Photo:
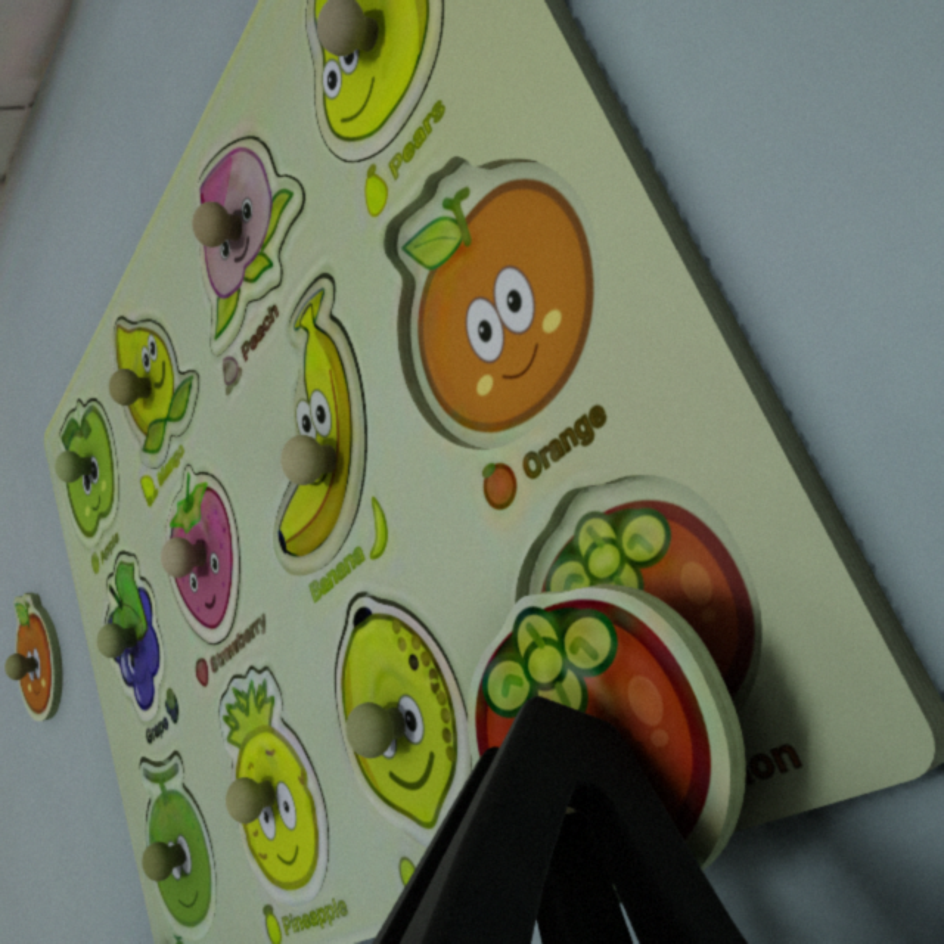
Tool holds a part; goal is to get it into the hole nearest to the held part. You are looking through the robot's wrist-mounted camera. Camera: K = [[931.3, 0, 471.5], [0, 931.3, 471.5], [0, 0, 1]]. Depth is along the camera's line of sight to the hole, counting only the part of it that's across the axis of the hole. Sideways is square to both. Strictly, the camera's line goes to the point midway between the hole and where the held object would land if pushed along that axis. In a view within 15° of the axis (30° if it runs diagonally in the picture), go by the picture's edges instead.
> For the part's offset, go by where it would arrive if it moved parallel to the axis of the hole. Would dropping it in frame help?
No
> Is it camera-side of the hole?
Yes.
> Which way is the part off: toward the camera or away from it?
Toward the camera, 0.9 mm.
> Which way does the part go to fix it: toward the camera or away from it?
Away from the camera, 0.9 mm.
